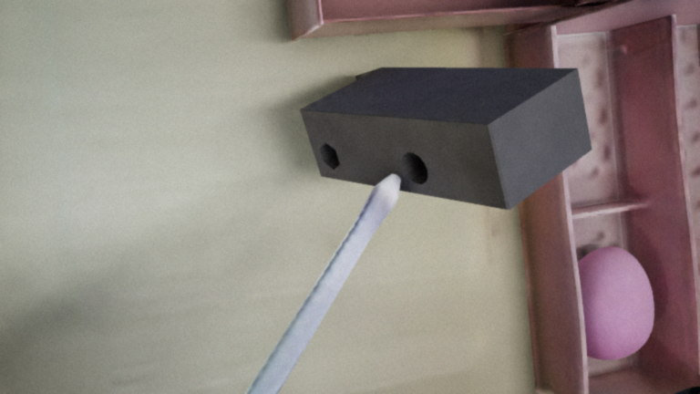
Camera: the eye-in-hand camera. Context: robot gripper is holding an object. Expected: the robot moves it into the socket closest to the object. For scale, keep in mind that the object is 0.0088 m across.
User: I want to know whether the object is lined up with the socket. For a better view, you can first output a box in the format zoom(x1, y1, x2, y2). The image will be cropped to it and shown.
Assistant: zoom(300, 120, 440, 260)
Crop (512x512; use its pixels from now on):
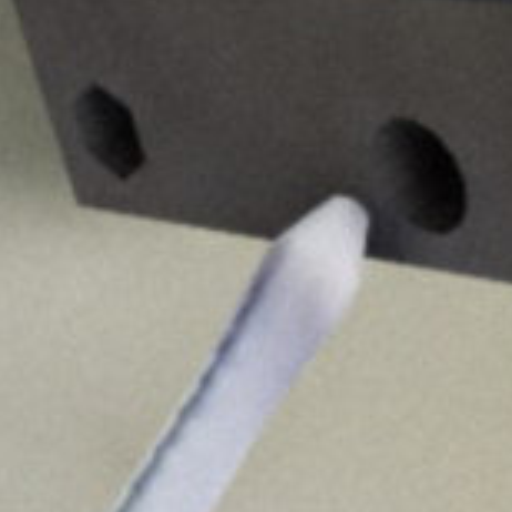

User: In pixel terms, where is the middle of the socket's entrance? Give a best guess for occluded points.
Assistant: [419, 176]

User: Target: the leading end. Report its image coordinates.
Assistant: [347, 212]

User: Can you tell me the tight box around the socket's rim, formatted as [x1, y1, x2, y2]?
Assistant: [373, 118, 466, 234]

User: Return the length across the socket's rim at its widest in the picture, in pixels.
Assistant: 128 px

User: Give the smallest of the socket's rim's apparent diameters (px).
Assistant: 76 px

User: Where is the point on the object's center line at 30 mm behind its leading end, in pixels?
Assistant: [195, 457]

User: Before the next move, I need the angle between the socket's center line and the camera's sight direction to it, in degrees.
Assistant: 53 deg

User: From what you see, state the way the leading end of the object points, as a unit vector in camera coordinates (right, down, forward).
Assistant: [0.45, -0.67, 0.59]

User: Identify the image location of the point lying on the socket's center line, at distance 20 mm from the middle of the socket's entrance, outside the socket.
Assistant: [250, 282]

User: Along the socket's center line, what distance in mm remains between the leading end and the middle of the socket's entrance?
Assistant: 0.7 mm

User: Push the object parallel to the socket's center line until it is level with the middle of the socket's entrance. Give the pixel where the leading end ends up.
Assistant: [353, 209]

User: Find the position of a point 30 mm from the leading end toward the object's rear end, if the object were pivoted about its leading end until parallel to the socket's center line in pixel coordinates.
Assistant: [93, 371]

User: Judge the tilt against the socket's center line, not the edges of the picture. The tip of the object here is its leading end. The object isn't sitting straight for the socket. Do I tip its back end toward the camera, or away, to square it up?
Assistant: Away

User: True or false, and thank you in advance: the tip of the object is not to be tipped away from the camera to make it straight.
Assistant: True

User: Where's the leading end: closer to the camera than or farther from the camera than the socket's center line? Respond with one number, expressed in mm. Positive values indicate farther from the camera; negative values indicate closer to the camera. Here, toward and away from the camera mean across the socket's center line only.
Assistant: 10.7

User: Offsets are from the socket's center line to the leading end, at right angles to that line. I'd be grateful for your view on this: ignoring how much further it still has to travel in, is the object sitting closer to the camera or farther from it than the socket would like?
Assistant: farther

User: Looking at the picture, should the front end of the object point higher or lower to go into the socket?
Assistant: lower
